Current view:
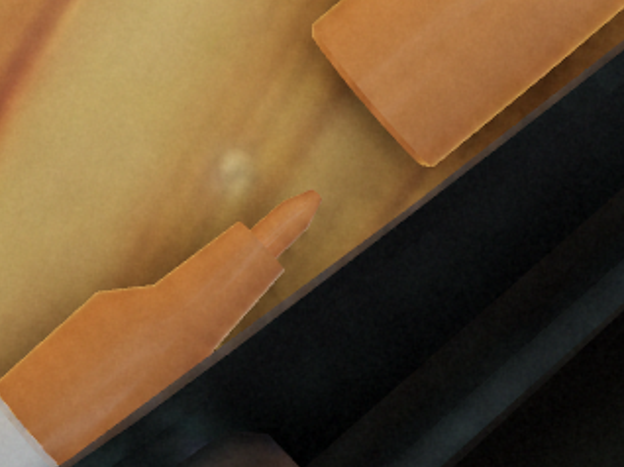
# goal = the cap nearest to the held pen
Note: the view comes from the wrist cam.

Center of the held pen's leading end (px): x=317, y=194
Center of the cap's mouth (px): x=368, y=99
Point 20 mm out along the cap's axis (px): x=141, y=288
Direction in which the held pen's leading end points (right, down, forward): [0.74, -0.67, 0.07]
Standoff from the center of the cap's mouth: 6.5 mm
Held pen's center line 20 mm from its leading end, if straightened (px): x=90, y=382
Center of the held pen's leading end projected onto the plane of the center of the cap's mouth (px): x=393, y=131

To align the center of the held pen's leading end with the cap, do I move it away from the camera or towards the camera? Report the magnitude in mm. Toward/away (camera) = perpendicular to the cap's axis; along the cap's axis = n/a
Away, 1.8 mm

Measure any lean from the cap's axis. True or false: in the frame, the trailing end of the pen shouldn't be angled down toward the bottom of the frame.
True

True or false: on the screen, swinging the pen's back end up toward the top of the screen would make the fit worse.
False

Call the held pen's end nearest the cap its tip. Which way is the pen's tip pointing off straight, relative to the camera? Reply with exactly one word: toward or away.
away

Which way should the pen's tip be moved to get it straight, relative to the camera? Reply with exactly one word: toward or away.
toward
